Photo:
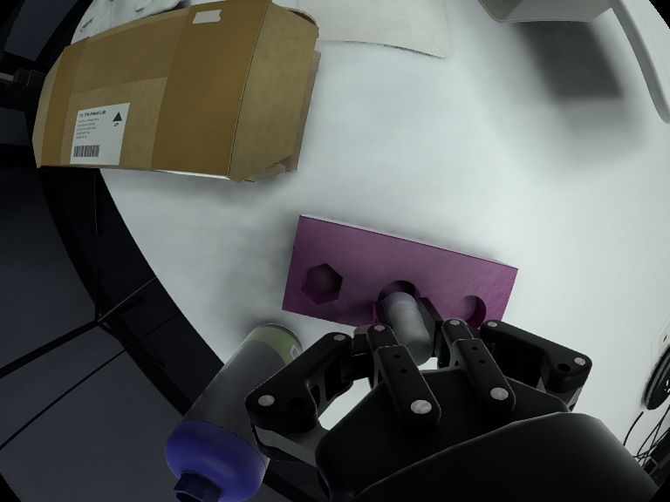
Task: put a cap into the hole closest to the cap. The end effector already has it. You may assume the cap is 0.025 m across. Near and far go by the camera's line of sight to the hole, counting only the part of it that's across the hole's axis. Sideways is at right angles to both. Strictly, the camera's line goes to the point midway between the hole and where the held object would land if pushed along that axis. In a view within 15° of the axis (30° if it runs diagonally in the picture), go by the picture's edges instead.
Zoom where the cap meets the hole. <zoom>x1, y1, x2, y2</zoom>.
<zoom>320, 260, 440, 380</zoom>
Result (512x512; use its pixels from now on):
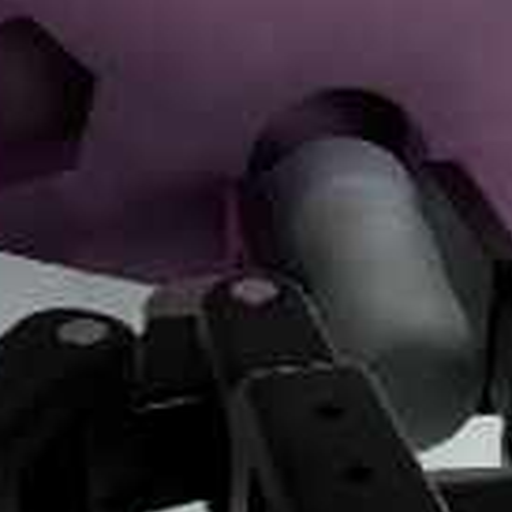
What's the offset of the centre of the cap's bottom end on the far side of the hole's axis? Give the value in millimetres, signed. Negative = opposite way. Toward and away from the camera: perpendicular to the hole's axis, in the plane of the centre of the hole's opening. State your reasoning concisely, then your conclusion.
Leading end at (333, 212), hole at (340, 178)
Gap along the axis ≈ 1.0 mm
Pushed straight in, it lands at (332, 210)
Its miss has a component of 25.2 px away from the camera
Scale that way ≈ 6.03 px/mm
Offset = 25.2 / 6.03 = 4.2 mm
So: 4.2
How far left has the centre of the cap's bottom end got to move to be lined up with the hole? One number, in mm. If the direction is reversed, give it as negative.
-3.1
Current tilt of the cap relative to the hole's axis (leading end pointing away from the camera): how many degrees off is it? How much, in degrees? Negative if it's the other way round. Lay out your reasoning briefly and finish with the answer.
Leading end at (333, 212)
50 mm back along its center line: (407, 393)
If it were straight, that would be at (399, 366)
The difference has a component of 28.3 px away from the camera
At about 7.29 px/mm, that's 28.3 / 7.29 = 3.9 mm
Its rear end leans asin(3.9 / 50) = 4° that way, so its leading end points toward the camera
So: -4
